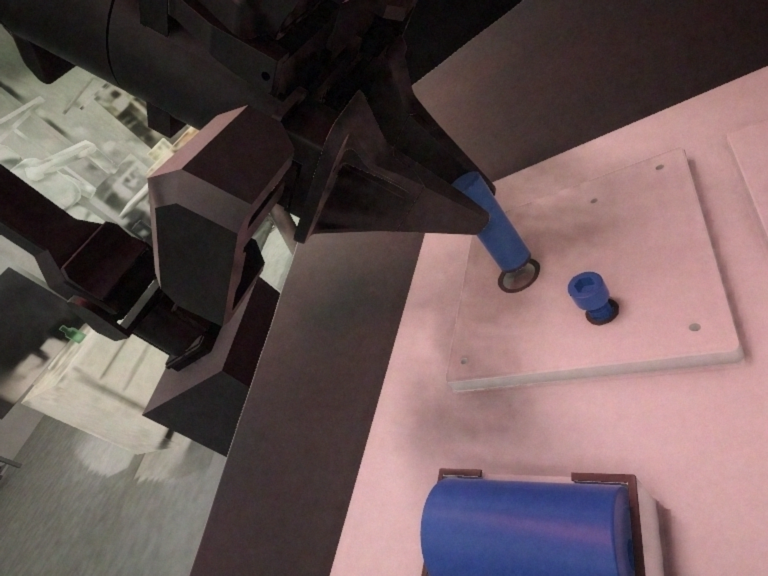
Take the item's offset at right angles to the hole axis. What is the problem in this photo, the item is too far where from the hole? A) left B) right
B
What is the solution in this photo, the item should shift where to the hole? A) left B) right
A
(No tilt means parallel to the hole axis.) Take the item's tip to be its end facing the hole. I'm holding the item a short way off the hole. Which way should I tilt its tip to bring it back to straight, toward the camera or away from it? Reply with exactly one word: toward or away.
away
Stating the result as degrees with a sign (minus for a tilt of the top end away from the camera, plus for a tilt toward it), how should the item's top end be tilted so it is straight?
+4°
